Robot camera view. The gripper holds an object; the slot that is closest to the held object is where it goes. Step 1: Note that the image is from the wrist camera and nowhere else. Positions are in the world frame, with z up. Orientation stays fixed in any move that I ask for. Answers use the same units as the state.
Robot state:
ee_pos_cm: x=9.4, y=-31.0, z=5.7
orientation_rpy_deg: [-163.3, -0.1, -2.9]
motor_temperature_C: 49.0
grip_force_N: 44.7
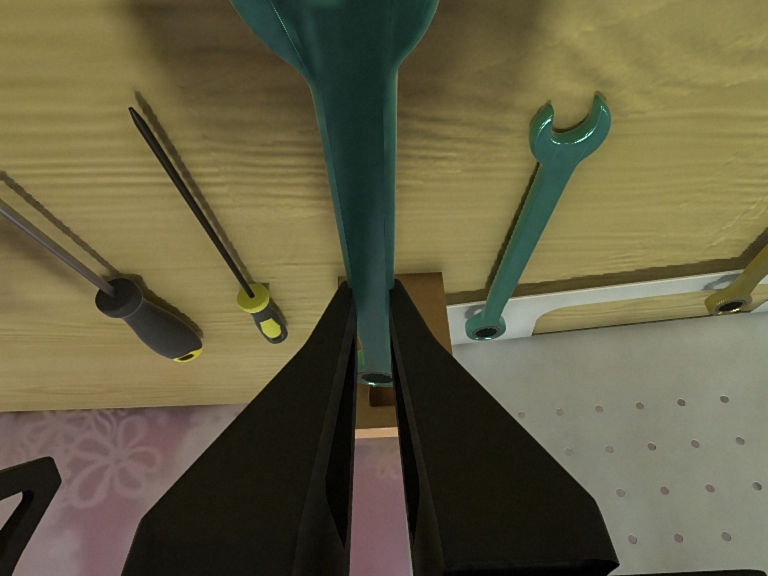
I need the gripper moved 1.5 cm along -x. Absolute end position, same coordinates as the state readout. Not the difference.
x=7.9, y=-31.0, z=5.7
